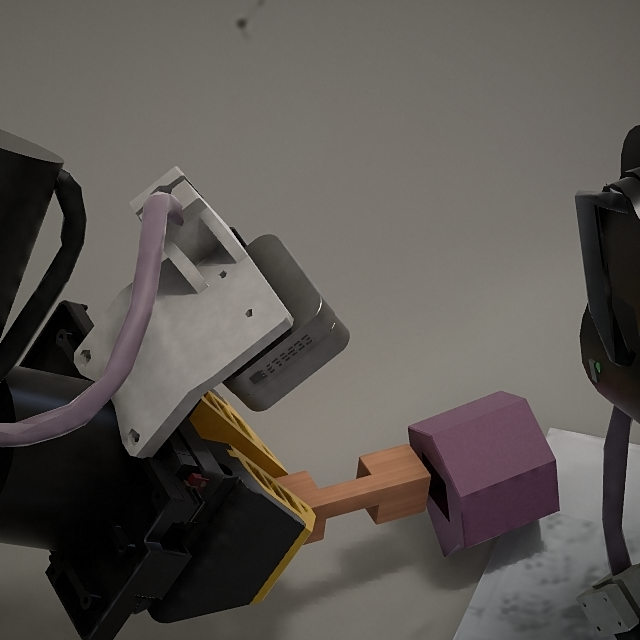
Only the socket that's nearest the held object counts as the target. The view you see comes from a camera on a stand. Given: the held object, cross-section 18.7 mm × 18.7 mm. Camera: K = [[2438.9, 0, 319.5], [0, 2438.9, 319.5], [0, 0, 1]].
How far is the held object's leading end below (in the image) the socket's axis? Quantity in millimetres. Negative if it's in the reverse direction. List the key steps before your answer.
Leading end at (417, 477), socket at (435, 486)
Gap along the axis ≈ 4.6 mm
Pushed straight in, it lands at (428, 472)
Its miss has a component of 15.6 px toward the top of the picture
Scale that way ≈ 2.75 px/mm
Offset = 15.6 / 2.75 = 5.7 mm
Final answer: -5.7

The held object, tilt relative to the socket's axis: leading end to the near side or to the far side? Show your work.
If it were straight, the held object would be seen about 75° from end-on
It's seen about 66° from end-on
Its tail end leans 75 - 66 = 9° to the near side, so its leading end points to the far side
Final answer: Far side

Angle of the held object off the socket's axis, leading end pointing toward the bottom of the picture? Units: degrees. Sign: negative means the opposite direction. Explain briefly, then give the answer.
Leading end at (417, 477)
30 mm back along its center line: (343, 497)
If it were straight, that would be at (342, 506)
The difference has a component of 8.2 px toward the top of the picture
At about 2.78 px/mm, that's 8.2 / 2.78 = 2.9 mm
Its tail end leans asin(2.9 / 30) = 6° that way, so its leading end points toward the bottom of the picture
Final answer: 6

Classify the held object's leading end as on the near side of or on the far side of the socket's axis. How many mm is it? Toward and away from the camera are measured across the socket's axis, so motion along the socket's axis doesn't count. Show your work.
Leading end at (417, 477), socket at (435, 486)
Gap along the axis ≈ 4.6 mm
Pushed straight in, it lands at (428, 472)
Its miss has a component of 1.4 px to the far side
Scale that way ≈ 0.72 px/mm
Offset = 1.4 / 0.72 = 1.9 mm
Final answer: Far side, 1.9 mm
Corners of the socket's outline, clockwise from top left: (421, 450), (445, 483), (450, 523), (426, 490)
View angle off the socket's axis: 75°
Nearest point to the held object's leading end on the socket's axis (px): (424, 491)
